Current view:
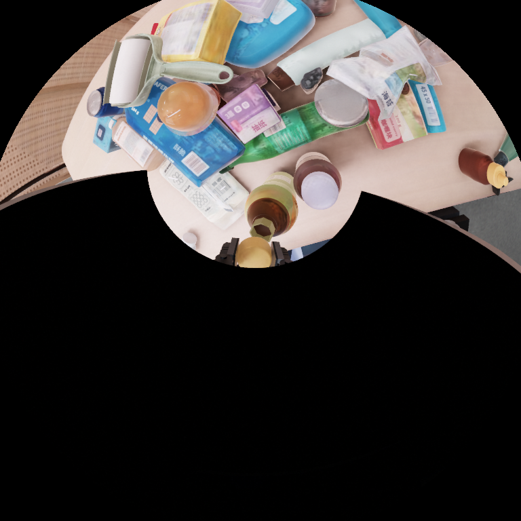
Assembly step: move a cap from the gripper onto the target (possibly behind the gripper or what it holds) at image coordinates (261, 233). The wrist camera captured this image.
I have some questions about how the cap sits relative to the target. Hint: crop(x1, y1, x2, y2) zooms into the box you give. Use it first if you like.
crop(210, 200, 310, 300)
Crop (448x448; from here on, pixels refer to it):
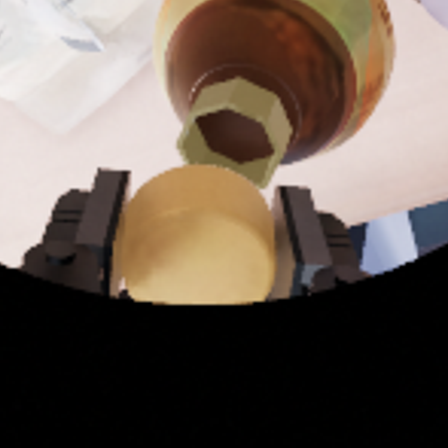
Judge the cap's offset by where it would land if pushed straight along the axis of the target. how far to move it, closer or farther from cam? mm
closer, 1.6 mm
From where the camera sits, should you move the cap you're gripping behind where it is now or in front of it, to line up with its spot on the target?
In front
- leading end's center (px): [198, 224]
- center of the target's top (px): [228, 151]
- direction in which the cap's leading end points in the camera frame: [-0.01, -0.63, 0.78]
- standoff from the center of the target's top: 27.8 mm
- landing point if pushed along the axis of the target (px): [227, 156]
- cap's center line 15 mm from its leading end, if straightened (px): [179, 268]
